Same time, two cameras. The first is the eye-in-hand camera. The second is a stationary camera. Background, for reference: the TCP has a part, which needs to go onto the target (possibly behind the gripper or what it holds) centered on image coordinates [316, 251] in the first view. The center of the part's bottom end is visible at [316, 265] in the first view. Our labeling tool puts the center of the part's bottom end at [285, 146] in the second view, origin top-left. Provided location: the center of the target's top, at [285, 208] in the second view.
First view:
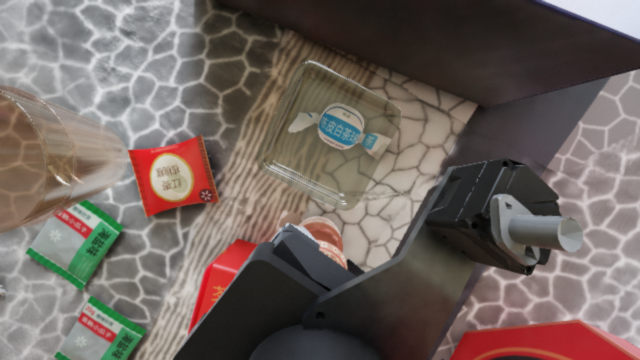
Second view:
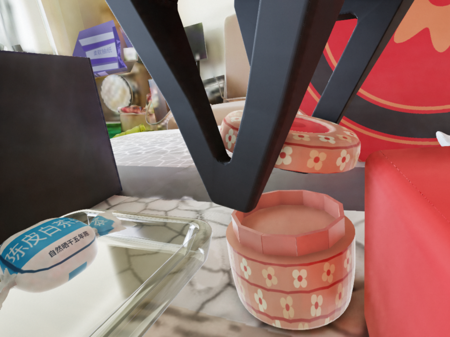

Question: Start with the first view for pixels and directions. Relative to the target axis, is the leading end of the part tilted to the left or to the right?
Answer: Right

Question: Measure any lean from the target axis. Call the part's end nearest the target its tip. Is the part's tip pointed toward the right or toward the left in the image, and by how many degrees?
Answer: Toward the right, 6°

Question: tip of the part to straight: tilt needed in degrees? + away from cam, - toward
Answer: +15°

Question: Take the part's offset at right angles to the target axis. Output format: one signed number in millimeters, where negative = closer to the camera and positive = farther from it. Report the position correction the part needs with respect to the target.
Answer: -1.6

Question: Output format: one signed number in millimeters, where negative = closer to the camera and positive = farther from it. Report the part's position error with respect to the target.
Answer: 1.6

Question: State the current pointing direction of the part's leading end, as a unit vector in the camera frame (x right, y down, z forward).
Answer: [0.11, -0.36, 0.93]

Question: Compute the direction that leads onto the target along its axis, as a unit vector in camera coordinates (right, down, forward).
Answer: [0.01, -0.12, 0.99]

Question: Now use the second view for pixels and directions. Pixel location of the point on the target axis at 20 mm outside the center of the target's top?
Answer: [281, 155]

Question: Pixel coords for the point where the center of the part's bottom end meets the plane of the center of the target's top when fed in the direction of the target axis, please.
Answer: [289, 207]

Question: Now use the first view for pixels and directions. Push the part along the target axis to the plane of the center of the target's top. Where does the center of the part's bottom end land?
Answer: [317, 252]

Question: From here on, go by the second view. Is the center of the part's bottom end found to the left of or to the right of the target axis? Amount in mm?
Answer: 1.5 mm right

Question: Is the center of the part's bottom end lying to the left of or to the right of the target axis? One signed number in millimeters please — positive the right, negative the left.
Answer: 1.5
